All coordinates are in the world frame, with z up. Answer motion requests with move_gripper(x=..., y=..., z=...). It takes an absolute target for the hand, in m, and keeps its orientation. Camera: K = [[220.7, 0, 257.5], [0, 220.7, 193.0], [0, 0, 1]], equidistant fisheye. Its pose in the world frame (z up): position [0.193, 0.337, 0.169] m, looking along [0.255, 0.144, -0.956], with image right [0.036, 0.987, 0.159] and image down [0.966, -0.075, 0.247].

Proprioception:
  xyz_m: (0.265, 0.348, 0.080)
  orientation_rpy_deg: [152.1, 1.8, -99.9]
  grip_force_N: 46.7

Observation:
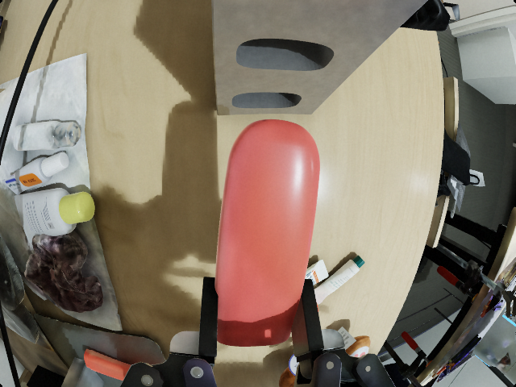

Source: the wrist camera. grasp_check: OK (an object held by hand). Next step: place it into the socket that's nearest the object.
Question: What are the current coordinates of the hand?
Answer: (0.265, 0.348, 0.080)
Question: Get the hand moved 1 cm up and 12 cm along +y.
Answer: move_gripper(x=0.265, y=0.468, z=0.090)
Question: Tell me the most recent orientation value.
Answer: [152.1, 1.8, -99.9]
